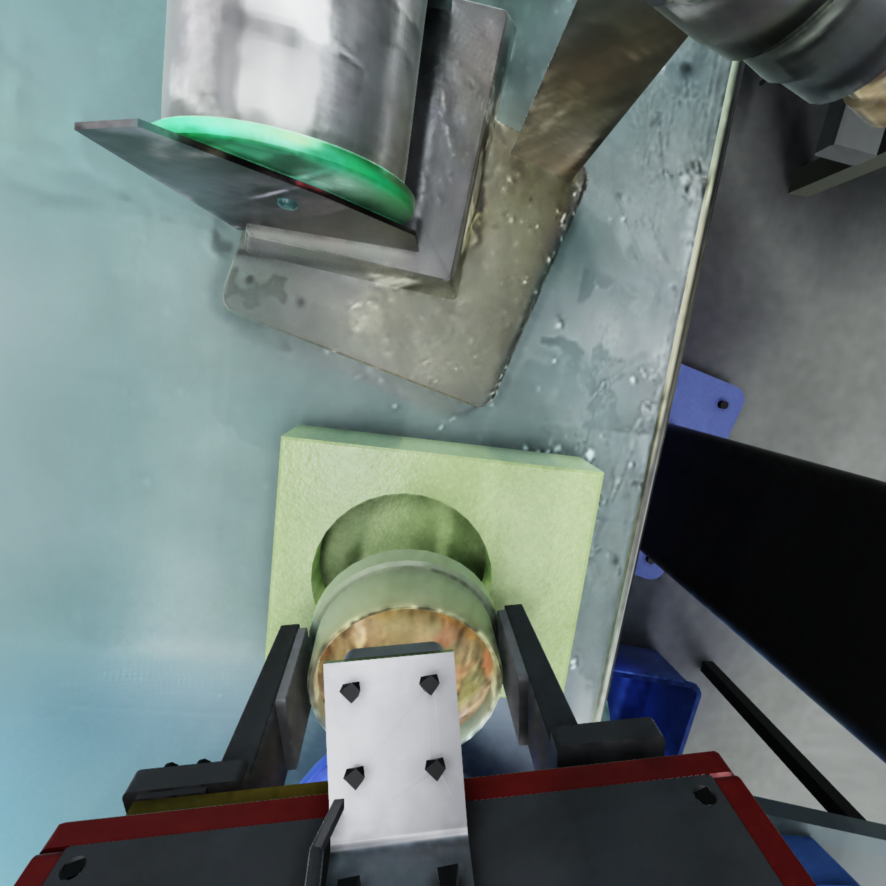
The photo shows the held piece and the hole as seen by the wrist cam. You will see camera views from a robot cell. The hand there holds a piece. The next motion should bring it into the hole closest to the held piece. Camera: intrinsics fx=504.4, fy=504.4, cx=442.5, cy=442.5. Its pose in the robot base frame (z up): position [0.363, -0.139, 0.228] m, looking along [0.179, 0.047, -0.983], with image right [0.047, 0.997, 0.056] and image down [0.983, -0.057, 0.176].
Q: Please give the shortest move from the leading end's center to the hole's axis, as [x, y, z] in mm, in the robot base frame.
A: [-16.6, -0.6, 0.0]
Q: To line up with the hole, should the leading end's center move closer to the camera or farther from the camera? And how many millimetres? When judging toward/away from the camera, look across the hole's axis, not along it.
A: 16.5 mm closer
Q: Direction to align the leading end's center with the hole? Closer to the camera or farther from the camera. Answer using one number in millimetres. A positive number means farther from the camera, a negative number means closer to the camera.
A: -16.5
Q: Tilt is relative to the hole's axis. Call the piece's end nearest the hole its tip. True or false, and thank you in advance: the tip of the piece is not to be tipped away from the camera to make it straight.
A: False
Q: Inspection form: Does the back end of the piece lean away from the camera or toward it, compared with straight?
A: The back end leans 7° away from the camera.
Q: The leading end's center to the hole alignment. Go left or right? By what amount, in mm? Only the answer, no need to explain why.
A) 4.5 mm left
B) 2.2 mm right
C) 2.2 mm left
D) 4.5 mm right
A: C
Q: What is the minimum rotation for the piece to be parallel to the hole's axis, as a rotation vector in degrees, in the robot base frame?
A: [1, -7, 0]
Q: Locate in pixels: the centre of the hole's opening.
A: (402, 580)
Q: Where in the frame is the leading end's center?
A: (405, 629)
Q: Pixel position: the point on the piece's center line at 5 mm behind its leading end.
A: (405, 637)
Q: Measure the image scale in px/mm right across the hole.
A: 2.4
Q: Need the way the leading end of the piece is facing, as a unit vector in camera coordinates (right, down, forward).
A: [-0.08, -0.30, 0.95]
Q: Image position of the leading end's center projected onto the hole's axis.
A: (401, 591)
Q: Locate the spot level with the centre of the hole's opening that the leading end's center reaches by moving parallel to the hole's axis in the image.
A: (406, 617)
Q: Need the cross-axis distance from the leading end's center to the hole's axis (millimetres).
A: 16.6
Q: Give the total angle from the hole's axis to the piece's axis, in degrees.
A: 7
